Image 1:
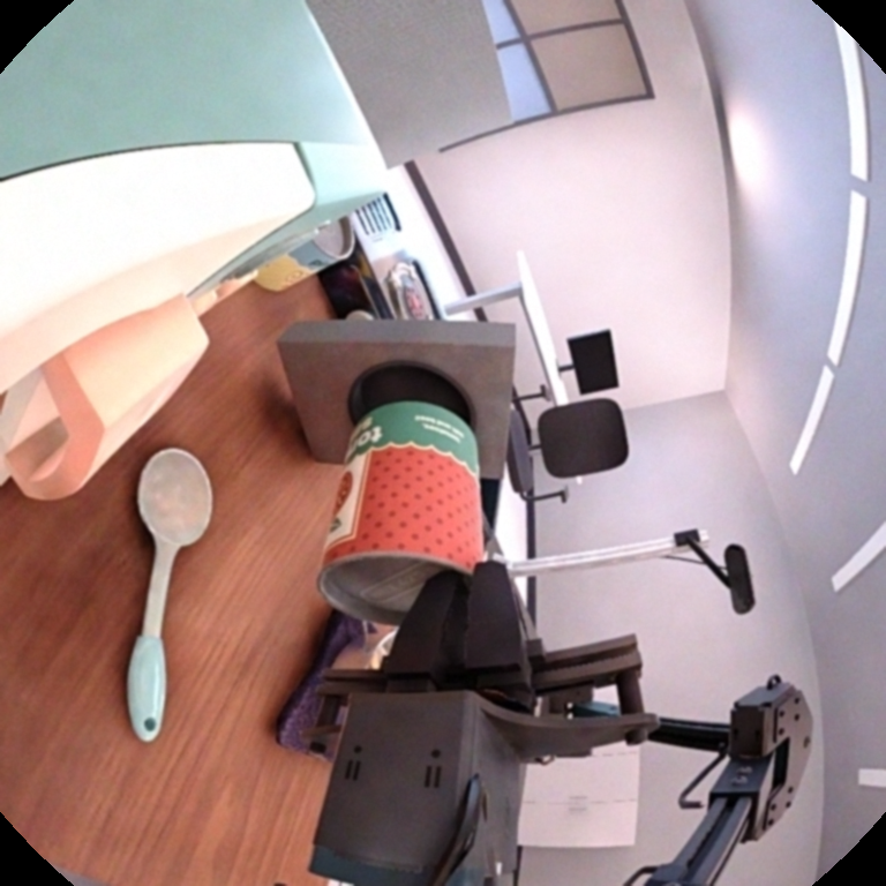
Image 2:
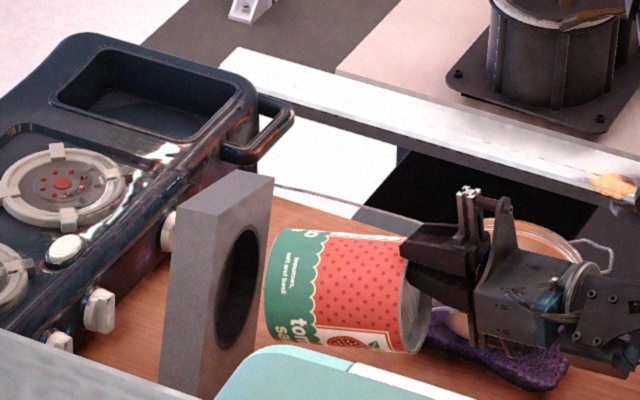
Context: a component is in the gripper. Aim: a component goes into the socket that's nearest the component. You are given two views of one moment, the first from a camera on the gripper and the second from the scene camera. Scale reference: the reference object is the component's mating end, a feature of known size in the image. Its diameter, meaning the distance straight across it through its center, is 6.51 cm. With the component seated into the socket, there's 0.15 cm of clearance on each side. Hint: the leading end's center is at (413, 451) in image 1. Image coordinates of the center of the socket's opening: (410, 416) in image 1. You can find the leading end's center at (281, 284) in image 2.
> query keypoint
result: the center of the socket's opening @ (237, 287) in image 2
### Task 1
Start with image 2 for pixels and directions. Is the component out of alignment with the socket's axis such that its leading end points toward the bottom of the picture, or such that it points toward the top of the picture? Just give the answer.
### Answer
Down
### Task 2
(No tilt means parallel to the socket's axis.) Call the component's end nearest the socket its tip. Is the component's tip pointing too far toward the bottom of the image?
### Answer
Yes
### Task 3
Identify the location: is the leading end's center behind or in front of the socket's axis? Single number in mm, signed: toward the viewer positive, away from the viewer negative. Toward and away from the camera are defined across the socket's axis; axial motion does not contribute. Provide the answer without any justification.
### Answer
1
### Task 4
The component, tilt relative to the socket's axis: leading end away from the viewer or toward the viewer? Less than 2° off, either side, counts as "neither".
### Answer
Away
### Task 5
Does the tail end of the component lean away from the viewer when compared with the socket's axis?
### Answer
No
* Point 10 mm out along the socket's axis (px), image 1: (406, 428)
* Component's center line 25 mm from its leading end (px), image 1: (409, 488)
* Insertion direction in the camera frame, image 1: [0.15, -0.68, 0.72]
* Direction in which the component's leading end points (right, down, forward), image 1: [0.01, -0.68, 0.73]
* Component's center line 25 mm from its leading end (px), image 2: (323, 288)
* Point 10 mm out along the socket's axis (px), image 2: (253, 290)
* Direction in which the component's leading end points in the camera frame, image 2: [-0.95, -0.07, 0.31]
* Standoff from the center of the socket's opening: 26 mm
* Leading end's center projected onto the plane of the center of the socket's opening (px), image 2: (239, 275)
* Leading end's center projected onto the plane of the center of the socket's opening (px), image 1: (422, 419)
